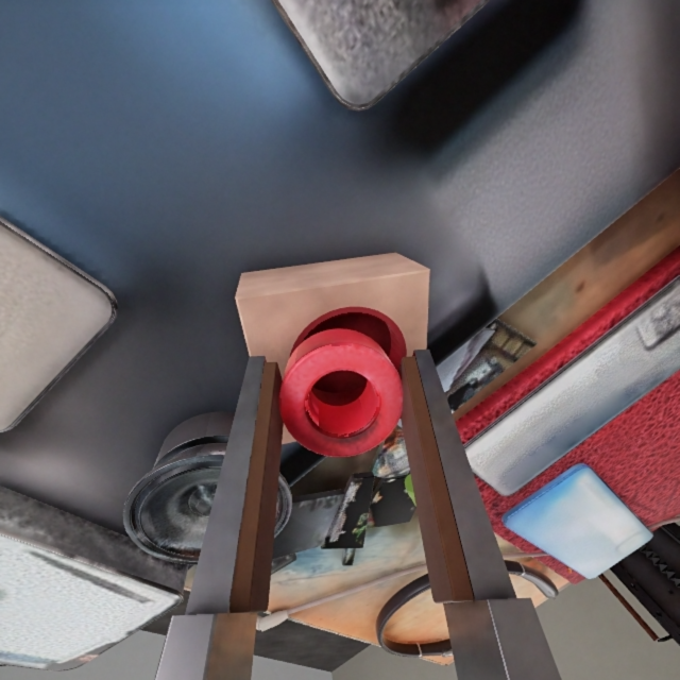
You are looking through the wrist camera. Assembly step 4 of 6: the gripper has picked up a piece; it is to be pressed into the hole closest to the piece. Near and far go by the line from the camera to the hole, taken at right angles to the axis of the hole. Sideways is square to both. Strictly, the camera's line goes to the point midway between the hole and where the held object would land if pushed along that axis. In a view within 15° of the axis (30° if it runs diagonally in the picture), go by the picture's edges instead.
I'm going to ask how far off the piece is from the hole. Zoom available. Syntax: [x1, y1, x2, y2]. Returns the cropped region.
[220, 210, 510, 500]
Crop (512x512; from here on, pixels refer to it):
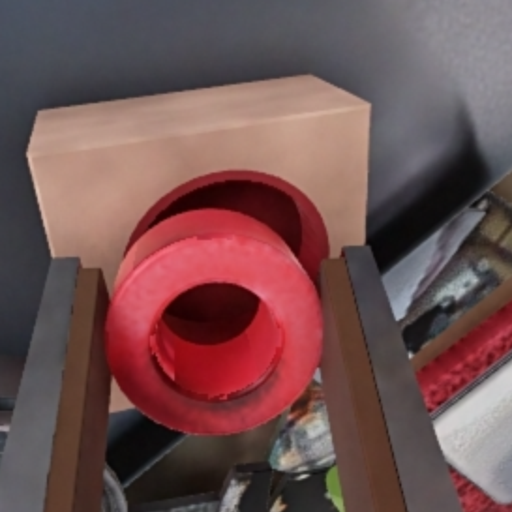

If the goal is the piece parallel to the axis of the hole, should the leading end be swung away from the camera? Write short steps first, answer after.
Leading end at (209, 298)
10 mm back along its center line: (213, 325)
If it were straight, that would be at (223, 334)
The difference has a component of 11.3 px toward the camera
At about 5.41 px/mm, that's 11.3 / 5.41 = 2.1 mm
Its tail end leans asin(2.1 / 10) = 12° that way, so its leading end points away from the camera
So: No

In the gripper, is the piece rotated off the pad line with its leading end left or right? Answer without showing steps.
Left

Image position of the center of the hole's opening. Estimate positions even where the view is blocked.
(229, 271)

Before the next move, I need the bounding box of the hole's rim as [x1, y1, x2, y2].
[132, 180, 320, 349]

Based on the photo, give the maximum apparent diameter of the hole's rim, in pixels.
193

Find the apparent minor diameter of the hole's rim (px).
163

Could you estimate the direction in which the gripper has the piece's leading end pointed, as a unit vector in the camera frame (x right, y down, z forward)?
[-0.07, -0.27, 0.96]

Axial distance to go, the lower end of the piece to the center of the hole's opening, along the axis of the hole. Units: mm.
7.0 mm

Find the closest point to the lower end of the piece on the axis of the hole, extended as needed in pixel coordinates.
(239, 291)

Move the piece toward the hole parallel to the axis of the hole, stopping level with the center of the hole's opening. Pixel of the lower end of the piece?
(200, 277)
